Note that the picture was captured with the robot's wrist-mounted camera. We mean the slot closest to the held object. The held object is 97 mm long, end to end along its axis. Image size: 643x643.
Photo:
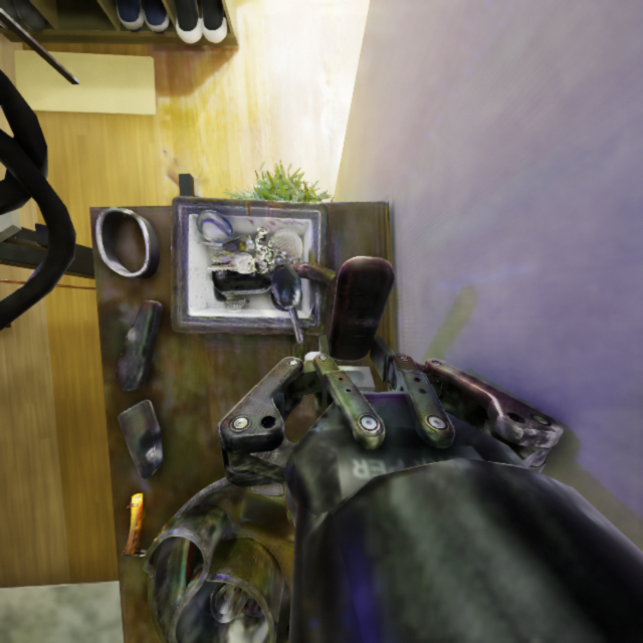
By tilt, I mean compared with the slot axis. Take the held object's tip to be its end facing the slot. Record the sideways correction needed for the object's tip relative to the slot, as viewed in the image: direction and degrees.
Right, 2°

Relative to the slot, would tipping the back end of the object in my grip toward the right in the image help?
No

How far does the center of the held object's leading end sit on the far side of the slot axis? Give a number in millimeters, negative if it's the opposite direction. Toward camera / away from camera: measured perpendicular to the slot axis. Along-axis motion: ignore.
-3.3

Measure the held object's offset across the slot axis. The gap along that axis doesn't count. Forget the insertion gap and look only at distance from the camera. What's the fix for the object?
Move it away from the camera.

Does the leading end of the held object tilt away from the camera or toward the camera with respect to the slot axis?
away

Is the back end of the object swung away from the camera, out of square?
No

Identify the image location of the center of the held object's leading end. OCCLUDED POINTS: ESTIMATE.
(346, 357)

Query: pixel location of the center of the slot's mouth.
(346, 375)

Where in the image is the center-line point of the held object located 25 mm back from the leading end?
(351, 339)

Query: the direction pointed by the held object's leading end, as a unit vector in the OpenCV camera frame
[-0.06, 0.73, 0.68]

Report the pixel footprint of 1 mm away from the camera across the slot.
0.8

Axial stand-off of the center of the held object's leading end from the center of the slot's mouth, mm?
28.5 mm

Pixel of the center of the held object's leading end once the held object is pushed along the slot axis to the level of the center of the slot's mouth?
(343, 377)

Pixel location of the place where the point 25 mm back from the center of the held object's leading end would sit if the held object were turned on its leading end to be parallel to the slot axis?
(350, 336)
